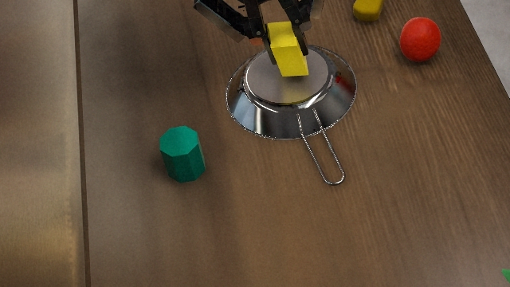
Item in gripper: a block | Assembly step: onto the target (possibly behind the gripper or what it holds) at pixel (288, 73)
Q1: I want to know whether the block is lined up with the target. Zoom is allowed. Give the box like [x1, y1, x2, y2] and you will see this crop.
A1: [220, 0, 380, 160]
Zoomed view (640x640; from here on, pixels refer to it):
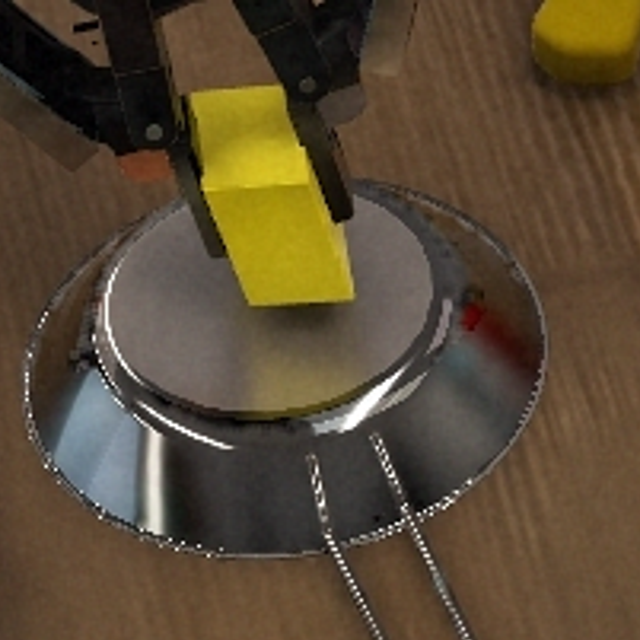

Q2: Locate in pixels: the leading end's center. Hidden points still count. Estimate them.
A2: (295, 254)

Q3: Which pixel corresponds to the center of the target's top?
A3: (272, 293)

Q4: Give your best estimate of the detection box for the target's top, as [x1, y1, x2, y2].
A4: [96, 170, 451, 425]

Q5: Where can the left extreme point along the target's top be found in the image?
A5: (95, 320)

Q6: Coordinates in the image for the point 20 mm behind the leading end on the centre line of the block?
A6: (272, 196)

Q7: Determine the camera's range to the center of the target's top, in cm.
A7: 91.3 cm

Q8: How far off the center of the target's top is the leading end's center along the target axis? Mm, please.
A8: 10.3 mm

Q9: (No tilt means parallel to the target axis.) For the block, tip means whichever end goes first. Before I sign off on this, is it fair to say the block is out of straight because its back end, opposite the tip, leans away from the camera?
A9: Yes

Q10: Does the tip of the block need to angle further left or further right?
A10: Further left

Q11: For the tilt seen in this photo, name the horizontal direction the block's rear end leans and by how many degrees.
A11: Left, 10.3°

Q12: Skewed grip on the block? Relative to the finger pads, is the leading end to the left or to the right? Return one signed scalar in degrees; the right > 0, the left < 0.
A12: 0.0

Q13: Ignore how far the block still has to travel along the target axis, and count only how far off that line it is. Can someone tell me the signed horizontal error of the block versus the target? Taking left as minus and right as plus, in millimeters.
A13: +7.0 mm
